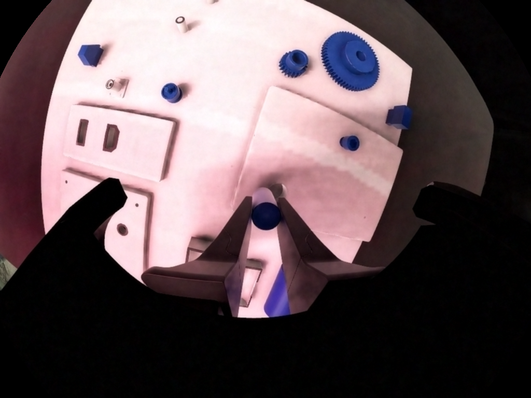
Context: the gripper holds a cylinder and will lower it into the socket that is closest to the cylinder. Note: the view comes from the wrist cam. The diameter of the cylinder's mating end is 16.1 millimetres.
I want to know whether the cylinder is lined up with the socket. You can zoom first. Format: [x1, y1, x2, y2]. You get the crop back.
[210, 170, 310, 270]
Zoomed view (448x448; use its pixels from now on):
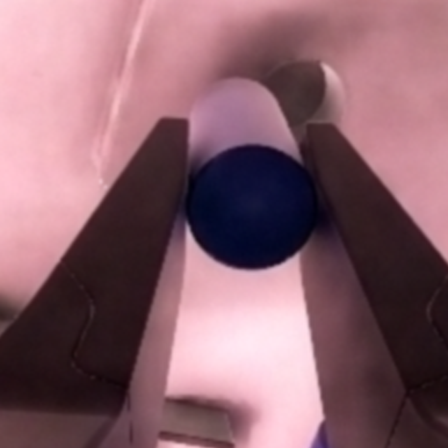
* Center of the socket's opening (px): (299, 104)
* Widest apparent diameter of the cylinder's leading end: 92 px
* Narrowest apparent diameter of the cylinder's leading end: 90 px
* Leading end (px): (235, 122)
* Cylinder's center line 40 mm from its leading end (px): (246, 186)
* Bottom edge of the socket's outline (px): (299, 149)
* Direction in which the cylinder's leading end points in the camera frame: [-0.05, -0.21, 0.98]
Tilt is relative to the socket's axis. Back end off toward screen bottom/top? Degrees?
Toward screen top, 3.9°
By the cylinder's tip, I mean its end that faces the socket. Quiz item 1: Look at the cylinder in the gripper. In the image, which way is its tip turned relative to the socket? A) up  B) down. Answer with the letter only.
B
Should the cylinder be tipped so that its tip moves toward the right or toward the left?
Its tip should move toward the left.
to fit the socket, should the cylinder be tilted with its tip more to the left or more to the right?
left
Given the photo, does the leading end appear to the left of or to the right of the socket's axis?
Left
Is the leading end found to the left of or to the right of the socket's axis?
Left
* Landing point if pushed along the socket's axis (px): (231, 115)
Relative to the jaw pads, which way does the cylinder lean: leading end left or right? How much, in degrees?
Right, 0.5°
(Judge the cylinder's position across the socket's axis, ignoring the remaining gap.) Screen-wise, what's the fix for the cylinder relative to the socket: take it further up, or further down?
Take it further up on the screen.
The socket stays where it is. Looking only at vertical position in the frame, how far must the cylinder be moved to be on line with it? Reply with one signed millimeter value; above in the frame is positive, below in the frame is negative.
+2 mm
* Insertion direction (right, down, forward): [-0.17, -0.28, 0.95]
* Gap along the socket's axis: 5 mm
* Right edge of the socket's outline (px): (345, 102)
